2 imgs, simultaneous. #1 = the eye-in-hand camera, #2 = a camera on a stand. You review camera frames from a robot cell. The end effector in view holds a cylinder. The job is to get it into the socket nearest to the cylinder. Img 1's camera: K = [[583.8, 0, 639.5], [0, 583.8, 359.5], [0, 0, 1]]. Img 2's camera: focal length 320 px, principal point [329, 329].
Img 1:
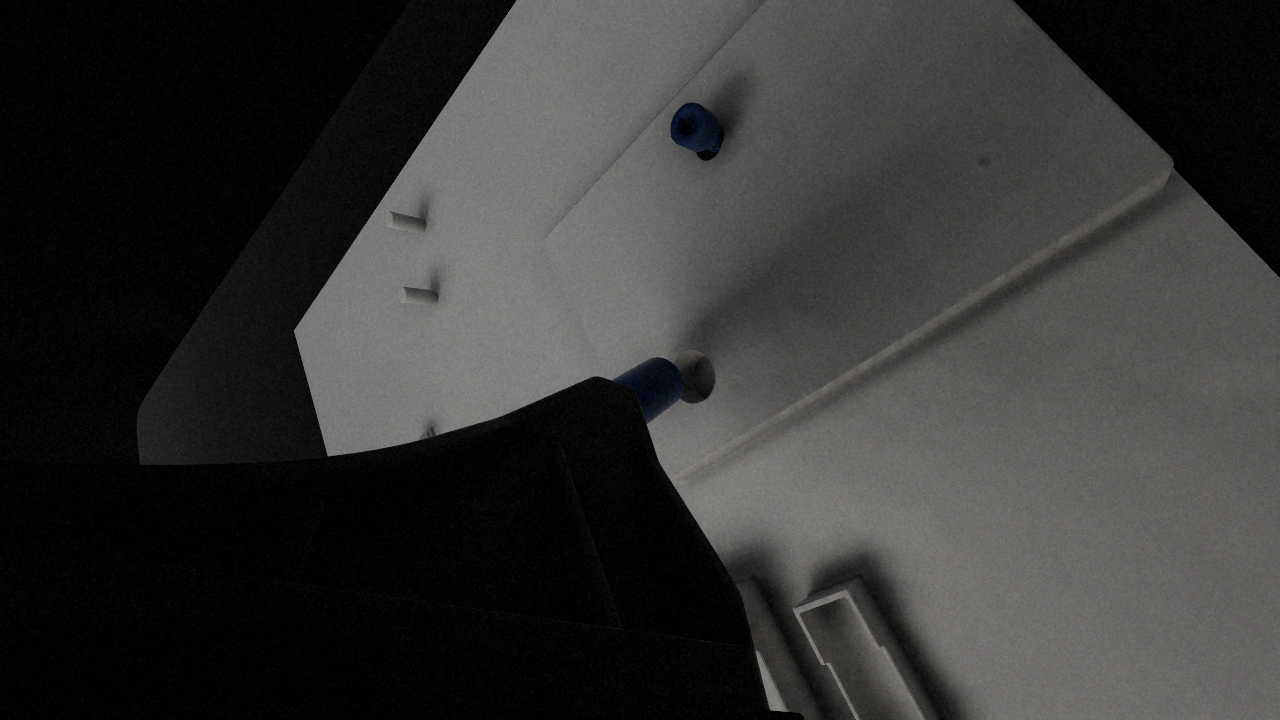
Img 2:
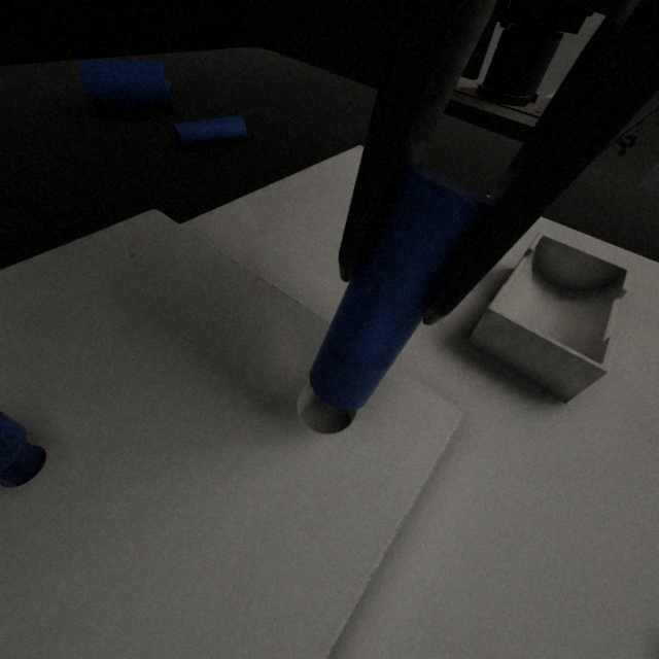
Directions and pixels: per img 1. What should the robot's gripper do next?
Swing the cylinder's tail end 17 deg up in the image and 4 deg away from the camera, pivoting on its leading end. Move the cylinder 1.1 mm up in the image and 2.2 mm towards the camera. Then guide it straight in.
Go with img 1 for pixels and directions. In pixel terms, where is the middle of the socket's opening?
[691, 376]
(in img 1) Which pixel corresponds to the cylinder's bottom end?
[661, 381]
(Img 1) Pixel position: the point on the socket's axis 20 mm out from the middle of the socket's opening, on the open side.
[655, 377]
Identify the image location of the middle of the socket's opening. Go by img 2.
[327, 404]
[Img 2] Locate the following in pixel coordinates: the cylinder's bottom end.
[339, 384]
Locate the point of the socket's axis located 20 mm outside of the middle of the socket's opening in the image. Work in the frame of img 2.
[333, 364]
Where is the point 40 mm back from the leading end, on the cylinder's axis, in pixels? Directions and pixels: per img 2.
[420, 234]
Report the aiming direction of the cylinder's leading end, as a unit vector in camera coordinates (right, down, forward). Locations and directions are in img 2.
[-0.32, 0.73, 0.60]
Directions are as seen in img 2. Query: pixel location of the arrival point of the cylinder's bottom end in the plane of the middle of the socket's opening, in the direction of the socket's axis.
[334, 409]
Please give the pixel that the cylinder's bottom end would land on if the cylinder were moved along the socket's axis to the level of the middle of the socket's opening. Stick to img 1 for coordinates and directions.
[686, 380]
